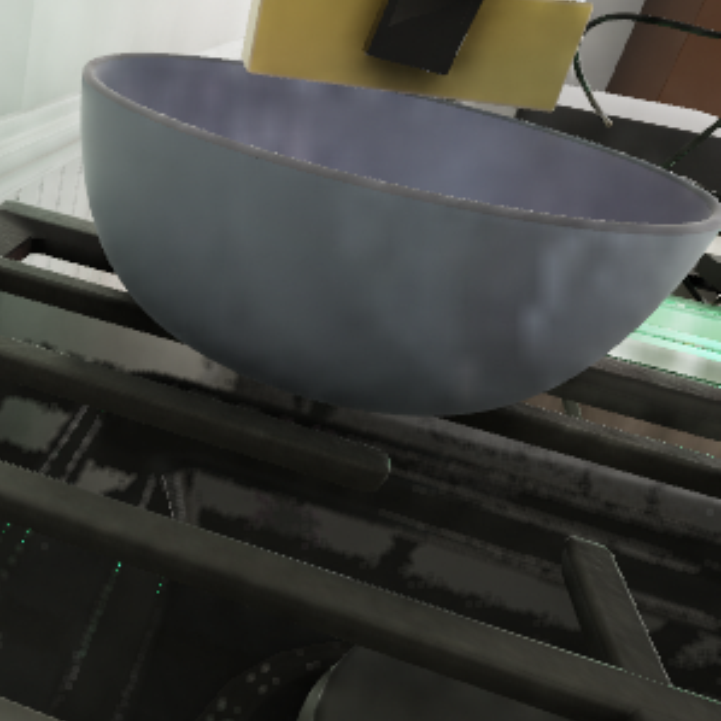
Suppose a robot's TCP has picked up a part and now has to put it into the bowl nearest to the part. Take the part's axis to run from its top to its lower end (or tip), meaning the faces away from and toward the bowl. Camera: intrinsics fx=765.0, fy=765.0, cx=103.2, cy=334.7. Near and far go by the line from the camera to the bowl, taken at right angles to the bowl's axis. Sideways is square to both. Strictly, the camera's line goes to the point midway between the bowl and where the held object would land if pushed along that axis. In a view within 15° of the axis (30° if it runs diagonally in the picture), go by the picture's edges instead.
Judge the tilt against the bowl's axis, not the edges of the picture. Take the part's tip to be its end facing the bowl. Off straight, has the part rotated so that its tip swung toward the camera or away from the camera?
Away from the camera
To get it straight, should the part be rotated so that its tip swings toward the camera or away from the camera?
Toward the camera
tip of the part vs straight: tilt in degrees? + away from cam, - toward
+3.0°
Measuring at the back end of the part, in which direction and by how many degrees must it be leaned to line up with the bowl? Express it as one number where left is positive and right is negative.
-2.2°
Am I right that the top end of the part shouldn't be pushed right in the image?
No
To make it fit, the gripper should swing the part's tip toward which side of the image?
Left
